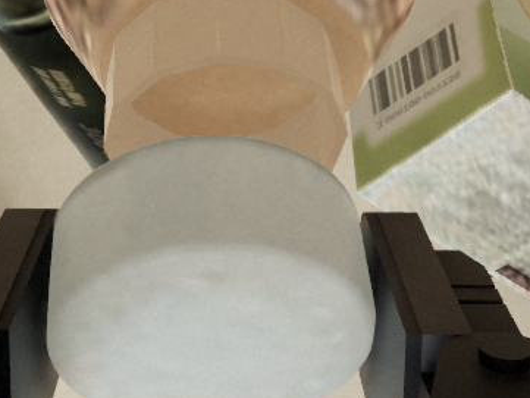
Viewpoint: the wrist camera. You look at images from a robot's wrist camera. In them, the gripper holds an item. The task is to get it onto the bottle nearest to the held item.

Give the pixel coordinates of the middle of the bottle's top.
(225, 142)

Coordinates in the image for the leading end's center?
(205, 235)

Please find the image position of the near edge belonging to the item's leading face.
(201, 130)

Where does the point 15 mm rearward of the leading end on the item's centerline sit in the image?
(211, 337)

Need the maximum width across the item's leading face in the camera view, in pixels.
305 px

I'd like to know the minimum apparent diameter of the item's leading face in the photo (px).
192 px

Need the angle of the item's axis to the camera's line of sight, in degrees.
52 deg

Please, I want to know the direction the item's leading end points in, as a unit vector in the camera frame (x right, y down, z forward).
[-0.05, -0.66, 0.75]

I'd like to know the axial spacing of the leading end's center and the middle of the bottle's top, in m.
0.015 m

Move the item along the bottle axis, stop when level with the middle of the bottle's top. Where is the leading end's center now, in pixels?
(203, 144)

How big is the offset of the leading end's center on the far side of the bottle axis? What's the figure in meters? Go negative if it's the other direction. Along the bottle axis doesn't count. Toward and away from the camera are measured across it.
0.000

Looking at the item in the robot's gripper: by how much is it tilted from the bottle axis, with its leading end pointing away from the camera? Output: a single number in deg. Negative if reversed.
1

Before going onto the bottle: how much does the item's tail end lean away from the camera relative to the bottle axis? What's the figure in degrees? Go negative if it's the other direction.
-1

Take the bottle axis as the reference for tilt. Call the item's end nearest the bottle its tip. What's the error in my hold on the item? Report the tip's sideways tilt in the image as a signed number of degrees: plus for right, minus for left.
-2°
